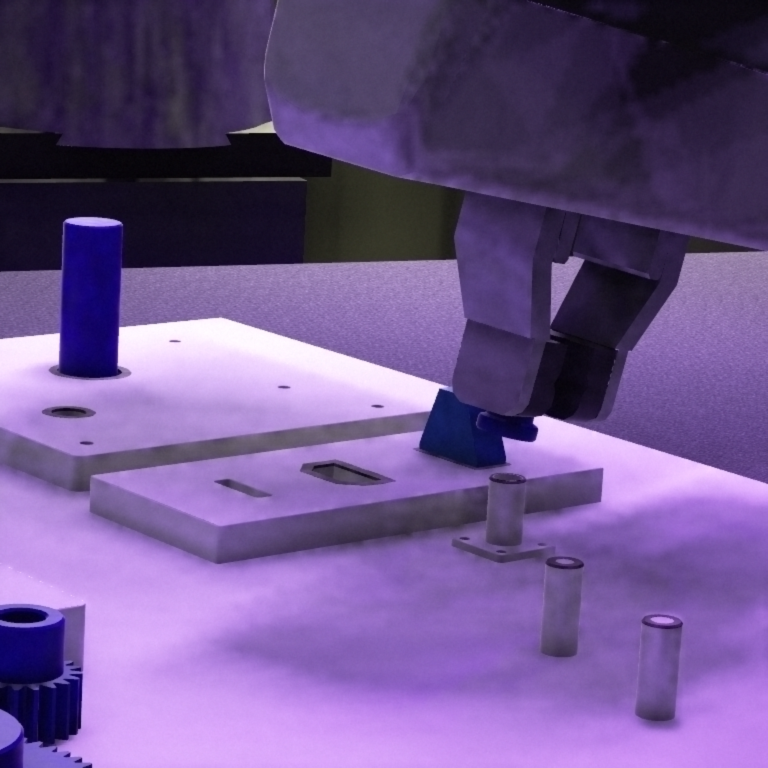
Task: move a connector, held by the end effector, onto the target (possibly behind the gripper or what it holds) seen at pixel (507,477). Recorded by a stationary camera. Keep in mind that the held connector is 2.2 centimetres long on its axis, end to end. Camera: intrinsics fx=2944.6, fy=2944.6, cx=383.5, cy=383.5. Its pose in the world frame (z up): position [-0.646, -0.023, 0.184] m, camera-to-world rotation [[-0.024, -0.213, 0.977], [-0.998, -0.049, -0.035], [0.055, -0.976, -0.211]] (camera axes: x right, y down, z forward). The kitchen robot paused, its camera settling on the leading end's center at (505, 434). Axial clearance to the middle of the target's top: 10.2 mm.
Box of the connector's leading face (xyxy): [475, 425, 535, 442]
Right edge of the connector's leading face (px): (535, 441)
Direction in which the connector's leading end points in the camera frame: [-0.24, 0.96, 0.10]
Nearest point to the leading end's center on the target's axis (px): (510, 432)
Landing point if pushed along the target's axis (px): (502, 478)
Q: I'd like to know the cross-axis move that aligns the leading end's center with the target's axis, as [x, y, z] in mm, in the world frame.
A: [1.6, -1.3, 0.0]
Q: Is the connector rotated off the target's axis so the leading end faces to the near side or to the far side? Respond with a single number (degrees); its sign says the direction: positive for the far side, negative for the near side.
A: -7
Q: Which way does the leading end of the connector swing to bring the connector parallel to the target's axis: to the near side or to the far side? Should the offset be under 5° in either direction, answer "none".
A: Far side
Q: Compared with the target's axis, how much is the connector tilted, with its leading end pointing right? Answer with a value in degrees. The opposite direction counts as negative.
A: -10
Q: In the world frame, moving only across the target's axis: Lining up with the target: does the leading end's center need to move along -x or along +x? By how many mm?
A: 1.6 mm +x
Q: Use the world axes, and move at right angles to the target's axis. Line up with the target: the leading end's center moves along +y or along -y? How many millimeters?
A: 1.3 mm -y
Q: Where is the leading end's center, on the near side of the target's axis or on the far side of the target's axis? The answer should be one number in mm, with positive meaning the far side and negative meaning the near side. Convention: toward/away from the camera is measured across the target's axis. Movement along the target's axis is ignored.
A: -1.7
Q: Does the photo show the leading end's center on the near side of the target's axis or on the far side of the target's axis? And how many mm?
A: 1.7 mm to the near side
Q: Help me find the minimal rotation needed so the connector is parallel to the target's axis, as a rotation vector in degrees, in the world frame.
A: [-11, -6, 0]
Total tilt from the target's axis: 12°
